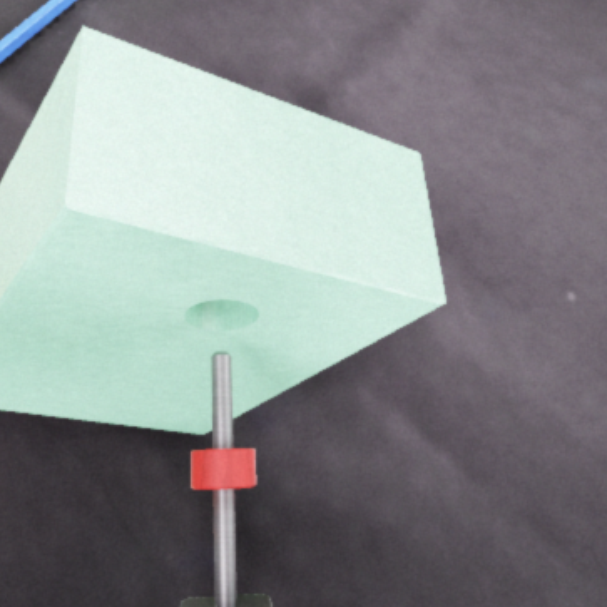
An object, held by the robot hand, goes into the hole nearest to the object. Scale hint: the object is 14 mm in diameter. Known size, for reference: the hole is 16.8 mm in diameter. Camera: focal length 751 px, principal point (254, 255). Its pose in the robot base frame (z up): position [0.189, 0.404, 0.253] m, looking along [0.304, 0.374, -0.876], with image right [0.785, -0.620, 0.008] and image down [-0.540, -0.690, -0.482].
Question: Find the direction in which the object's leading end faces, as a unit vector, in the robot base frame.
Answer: [0.58, 0.78, 0.24]

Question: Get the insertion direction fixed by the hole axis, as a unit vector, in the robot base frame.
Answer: [0.59, 0.81, 0.00]

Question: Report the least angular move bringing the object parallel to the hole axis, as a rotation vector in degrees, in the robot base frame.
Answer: [-11, 8, 0]

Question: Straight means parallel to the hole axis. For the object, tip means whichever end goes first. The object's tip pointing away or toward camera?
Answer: toward

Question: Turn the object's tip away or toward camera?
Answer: away

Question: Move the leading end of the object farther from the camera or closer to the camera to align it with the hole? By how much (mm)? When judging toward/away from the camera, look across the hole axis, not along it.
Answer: Closer, 2.7 mm

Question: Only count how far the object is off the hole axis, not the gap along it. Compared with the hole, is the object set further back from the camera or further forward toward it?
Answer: Further back

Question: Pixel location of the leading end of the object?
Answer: (221, 352)

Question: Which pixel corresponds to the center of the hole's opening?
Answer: (221, 315)

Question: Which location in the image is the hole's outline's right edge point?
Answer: (259, 315)

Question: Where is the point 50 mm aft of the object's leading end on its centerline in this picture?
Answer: (225, 593)

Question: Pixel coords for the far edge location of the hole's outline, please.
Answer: (221, 330)

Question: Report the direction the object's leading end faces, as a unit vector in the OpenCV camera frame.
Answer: [-0.03, -0.97, 0.25]

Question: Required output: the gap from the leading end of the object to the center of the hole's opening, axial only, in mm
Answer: 7.6 mm

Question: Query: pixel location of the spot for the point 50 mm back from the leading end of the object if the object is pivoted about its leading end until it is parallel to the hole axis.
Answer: (225, 596)

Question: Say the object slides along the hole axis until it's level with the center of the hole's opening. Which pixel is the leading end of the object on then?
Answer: (220, 320)

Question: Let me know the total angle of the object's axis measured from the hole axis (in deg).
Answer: 14.2 degrees
